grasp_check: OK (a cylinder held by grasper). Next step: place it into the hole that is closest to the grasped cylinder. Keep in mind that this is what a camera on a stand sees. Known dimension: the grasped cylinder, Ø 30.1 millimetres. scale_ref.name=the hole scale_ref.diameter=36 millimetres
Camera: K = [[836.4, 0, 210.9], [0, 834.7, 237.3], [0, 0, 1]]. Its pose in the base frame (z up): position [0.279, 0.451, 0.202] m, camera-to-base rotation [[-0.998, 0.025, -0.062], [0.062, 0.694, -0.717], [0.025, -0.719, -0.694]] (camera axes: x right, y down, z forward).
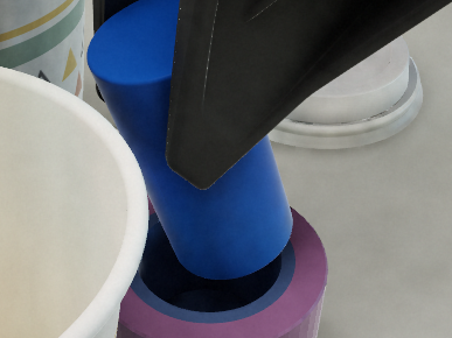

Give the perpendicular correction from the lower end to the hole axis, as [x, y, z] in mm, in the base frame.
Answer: [5.8, 2.6, 0.0]

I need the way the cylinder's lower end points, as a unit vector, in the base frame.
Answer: [-0.29, -0.05, -0.96]

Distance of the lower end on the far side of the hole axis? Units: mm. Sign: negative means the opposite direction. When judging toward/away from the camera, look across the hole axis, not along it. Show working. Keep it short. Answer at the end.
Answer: Lower end at (232, 232), hole at (209, 256)
Gap along the axis ≈ 5.6 mm
Pushed straight in, it lands at (231, 248)
Its miss has a component of 9.1 px away from the camera
Scale that way ≈ 2.86 px/mm
Offset = 9.1 / 2.86 = 3.2 mm
Final answer: 3.2

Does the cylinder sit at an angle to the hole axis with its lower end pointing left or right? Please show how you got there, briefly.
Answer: Lower end at (232, 232)
50 mm back along its center line: (172, 69)
If it were straight, that would be at (243, 53)
The difference has a component of 70.7 px left
At about 4.98 px/mm, that's 70.7 / 4.98 = 14.2 mm
Its top leans asin(14.2 / 50) = 16° that way, so its lower end points right
Final answer: Right

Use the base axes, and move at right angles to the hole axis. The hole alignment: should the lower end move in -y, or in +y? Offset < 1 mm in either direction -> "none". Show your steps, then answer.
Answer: Move right ≈ -5.5 mm, along [-0.99, 0.10, 0.00]
Move away from the camera ≈ -3.2 mm, along [-0.10, -0.99, 0.00]
y: -5.5 × 0.1 + -3.2 × -0.99 = 2.6 mm
Final answer: +y

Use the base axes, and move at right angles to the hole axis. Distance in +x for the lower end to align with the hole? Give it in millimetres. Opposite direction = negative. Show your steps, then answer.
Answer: Move right ≈ -5.5 mm, along [-0.99, 0.10, 0.00]
Move away from the camera ≈ -3.2 mm, along [-0.10, -0.99, 0.00]
x: -5.5 × -0.99 + -3.2 × -0.1 = 5.8 mm
Final answer: 5.8

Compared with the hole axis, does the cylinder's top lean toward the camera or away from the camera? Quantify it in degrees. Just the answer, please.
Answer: 5° toward
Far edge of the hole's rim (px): (212, 207)
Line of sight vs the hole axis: 45°
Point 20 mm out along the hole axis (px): (211, 195)
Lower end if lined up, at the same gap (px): (209, 240)
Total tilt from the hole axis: 17°
